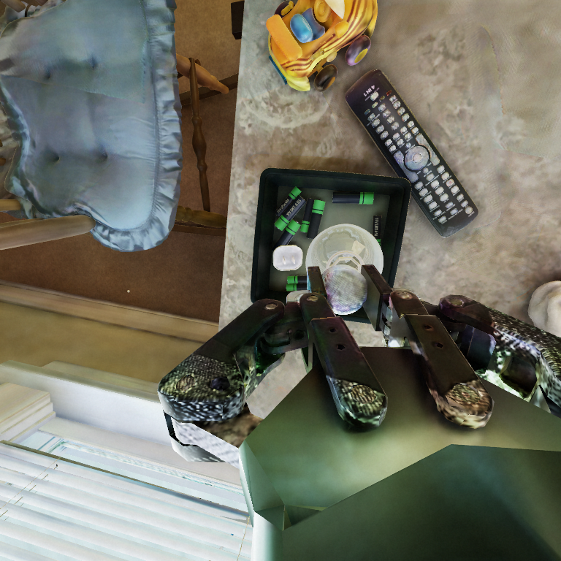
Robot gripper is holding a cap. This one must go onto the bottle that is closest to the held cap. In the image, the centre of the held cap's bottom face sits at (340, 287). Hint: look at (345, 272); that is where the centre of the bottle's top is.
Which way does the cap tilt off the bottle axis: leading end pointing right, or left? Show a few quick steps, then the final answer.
Leading end at (340, 287)
10 mm back along its center line: (344, 292)
If it were straight, that would be at (340, 291)
The difference has a component of 3.2 px right
At about 1.91 px/mm, that's 3.2 / 1.91 = 1.7 mm
Its back end leans asin(1.7 / 10) = 10° that way, so its leading end points left
Answer: left
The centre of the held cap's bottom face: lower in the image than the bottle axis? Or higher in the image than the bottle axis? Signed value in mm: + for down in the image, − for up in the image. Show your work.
Leading end at (340, 287), bottle at (345, 272)
Gap along the axis ≈ 32.9 mm
Pushed straight on, it lands at (339, 277)
Its miss has a component of 4.4 px down in the image
Scale that way ≈ 1.45 px/mm
Offset = 4.4 / 1.45 = 3.0 mm
Answer: 3.0
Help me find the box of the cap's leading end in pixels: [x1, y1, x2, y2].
[317, 264, 364, 309]
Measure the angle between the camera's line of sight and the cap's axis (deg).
18°
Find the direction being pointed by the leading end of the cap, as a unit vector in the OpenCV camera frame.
[0.02, -0.22, 0.97]
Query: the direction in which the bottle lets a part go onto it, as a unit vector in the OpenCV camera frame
[0.18, -0.19, 0.96]
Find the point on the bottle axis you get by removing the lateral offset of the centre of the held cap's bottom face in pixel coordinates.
(348, 282)
